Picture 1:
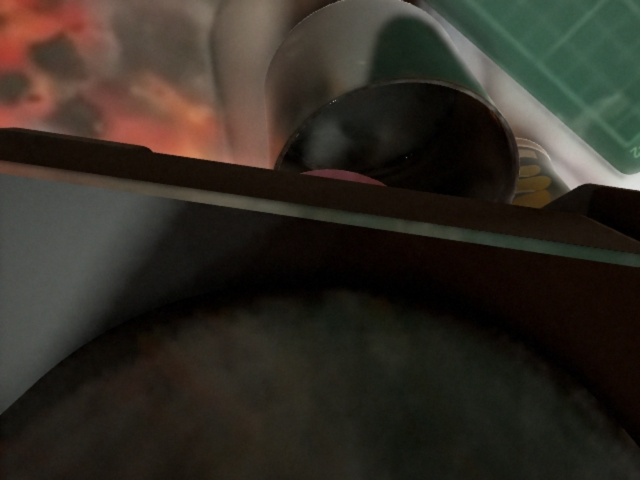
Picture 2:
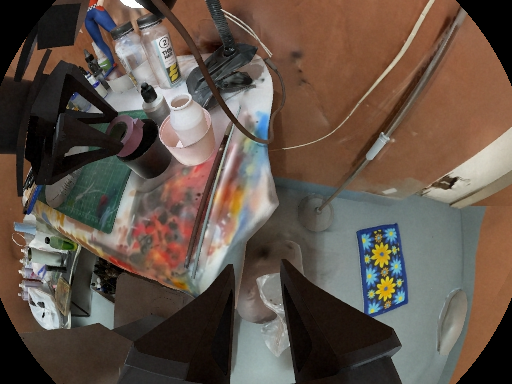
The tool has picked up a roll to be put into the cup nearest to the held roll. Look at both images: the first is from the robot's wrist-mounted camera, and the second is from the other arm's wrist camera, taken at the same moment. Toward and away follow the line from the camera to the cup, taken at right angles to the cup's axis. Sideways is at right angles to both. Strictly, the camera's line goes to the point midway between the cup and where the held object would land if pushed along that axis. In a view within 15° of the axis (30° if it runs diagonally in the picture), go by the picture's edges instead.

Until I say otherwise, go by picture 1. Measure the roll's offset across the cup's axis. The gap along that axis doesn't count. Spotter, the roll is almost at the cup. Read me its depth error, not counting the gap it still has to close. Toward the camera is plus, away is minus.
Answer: +6 mm
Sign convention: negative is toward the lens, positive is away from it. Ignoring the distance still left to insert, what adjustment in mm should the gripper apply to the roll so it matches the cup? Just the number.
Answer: 6
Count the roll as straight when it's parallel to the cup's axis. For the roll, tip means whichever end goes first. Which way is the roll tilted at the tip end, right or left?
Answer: Right
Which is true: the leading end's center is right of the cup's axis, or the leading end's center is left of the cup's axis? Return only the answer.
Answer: left
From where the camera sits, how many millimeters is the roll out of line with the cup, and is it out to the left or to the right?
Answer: 17 mm, to the left
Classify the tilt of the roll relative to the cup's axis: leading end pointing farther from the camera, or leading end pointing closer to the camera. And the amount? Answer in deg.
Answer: farther, 9.6 deg
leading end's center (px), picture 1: [337, 248]
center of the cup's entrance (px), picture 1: [395, 192]
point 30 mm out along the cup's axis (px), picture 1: [421, 271]
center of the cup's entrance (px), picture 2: [135, 138]
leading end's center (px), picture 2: [127, 138]
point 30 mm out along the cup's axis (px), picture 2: [123, 123]
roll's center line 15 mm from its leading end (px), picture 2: [119, 133]
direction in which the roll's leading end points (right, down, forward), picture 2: [0.00, 0.13, 0.99]
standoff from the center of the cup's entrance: 22 mm
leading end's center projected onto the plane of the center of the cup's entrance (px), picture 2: [136, 149]
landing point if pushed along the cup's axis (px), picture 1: [325, 193]
